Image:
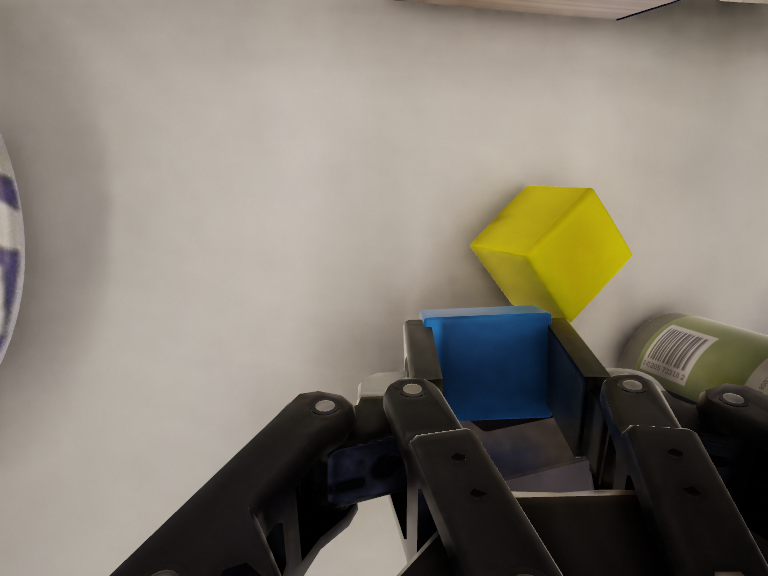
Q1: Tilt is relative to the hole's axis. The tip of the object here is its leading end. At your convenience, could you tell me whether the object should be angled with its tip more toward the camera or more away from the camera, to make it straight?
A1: Away
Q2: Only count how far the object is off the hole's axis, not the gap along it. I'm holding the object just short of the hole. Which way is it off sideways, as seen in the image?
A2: Left.
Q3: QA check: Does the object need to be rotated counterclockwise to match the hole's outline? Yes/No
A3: Yes
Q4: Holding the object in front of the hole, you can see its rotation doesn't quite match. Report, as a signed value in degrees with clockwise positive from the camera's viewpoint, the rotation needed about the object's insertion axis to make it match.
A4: -19 degrees
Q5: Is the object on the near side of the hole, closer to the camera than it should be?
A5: Yes
